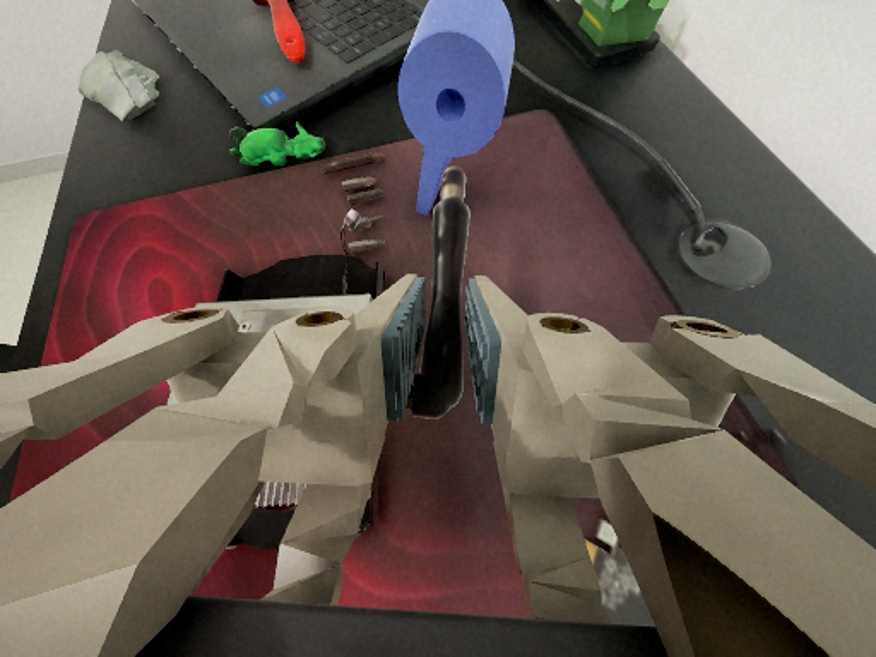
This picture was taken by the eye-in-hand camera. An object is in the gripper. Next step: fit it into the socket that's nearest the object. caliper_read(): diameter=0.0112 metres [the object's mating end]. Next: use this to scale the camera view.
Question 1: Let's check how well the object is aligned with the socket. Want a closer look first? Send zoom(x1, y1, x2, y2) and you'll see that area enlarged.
zoom(380, 60, 590, 270)
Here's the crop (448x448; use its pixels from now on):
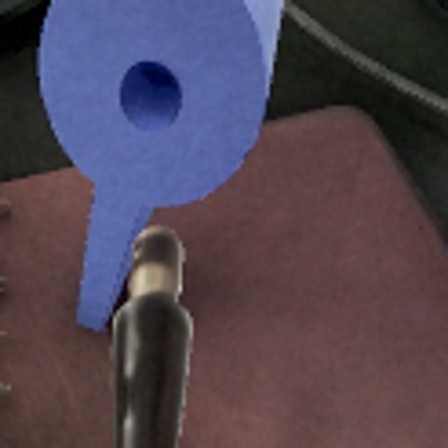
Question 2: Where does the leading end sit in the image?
(157, 244)
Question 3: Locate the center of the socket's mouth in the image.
(150, 98)
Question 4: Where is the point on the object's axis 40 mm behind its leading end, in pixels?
(146, 393)
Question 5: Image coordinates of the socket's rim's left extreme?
(119, 87)
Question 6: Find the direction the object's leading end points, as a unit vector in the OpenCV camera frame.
[0.08, -0.93, 0.35]
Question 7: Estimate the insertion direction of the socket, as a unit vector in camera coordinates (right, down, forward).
[0.19, -0.93, 0.32]
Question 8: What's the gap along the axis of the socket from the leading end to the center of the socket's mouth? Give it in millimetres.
32.3 mm
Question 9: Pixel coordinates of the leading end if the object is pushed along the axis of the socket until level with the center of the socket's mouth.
(181, 145)
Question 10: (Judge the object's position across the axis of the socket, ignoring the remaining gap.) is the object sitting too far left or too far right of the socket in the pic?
too far right
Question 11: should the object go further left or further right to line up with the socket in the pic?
further left
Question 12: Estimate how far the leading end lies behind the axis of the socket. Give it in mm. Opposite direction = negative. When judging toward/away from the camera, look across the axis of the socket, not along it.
7.1
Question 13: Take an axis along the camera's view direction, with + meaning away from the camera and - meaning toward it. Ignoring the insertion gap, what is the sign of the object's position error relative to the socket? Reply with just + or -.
+
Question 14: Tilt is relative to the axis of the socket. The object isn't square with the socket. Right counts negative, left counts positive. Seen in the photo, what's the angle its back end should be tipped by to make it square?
6°
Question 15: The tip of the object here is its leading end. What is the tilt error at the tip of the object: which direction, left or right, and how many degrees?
Left, 6°
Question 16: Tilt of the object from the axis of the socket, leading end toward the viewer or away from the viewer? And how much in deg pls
Away, 3°
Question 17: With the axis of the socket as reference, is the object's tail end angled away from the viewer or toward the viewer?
Toward
